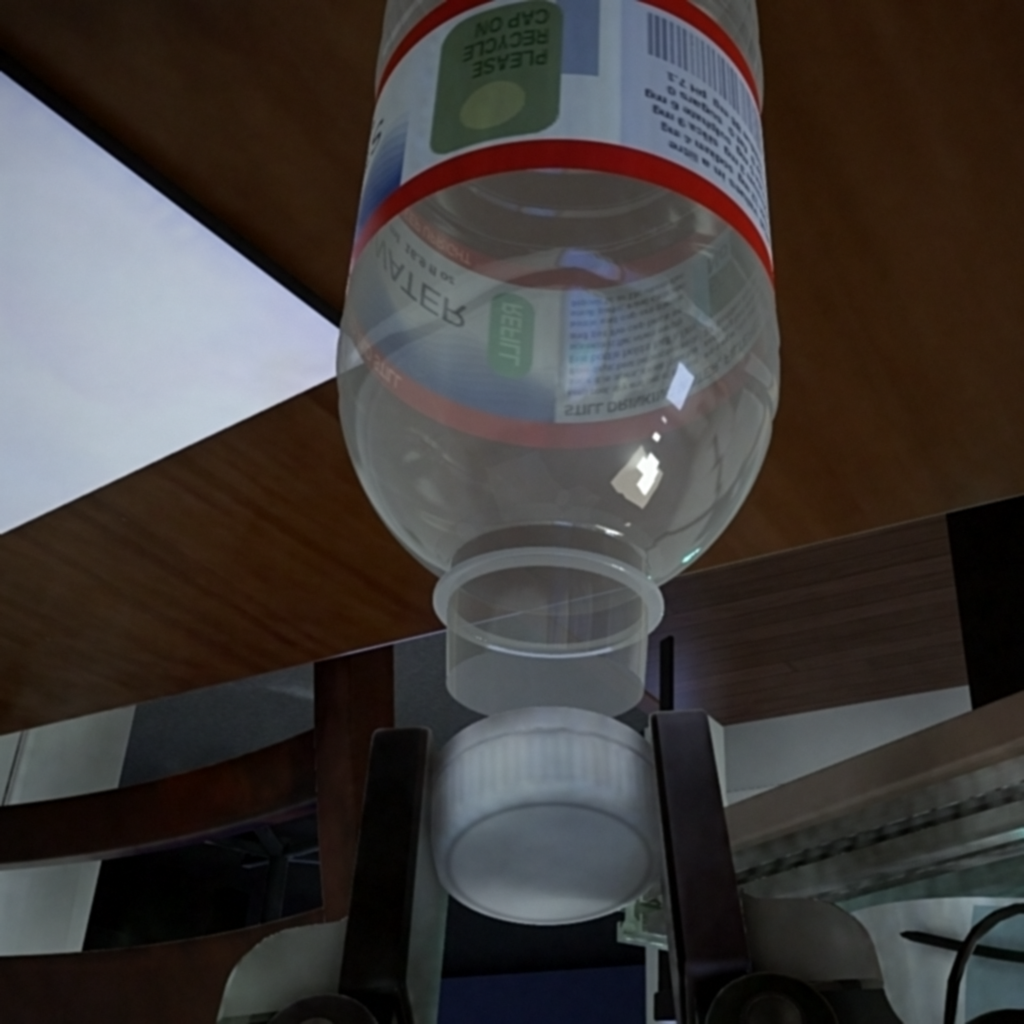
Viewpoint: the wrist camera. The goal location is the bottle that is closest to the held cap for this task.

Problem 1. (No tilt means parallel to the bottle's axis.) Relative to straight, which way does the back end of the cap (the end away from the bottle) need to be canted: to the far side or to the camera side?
Far side
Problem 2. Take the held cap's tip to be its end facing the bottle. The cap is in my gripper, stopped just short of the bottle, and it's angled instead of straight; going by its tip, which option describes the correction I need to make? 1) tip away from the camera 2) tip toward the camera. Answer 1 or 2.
2
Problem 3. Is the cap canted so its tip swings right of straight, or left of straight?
Left
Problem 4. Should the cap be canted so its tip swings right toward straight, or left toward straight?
Right
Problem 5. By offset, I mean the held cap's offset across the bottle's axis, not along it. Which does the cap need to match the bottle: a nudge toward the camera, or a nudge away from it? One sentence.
It needs a nudge toward the camera.
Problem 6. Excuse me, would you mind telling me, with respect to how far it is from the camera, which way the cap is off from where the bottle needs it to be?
Too far from the camera
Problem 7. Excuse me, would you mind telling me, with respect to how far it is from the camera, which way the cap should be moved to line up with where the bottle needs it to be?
Nearer the camera
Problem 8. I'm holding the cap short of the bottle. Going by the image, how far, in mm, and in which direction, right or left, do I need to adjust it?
0.6 mm, left
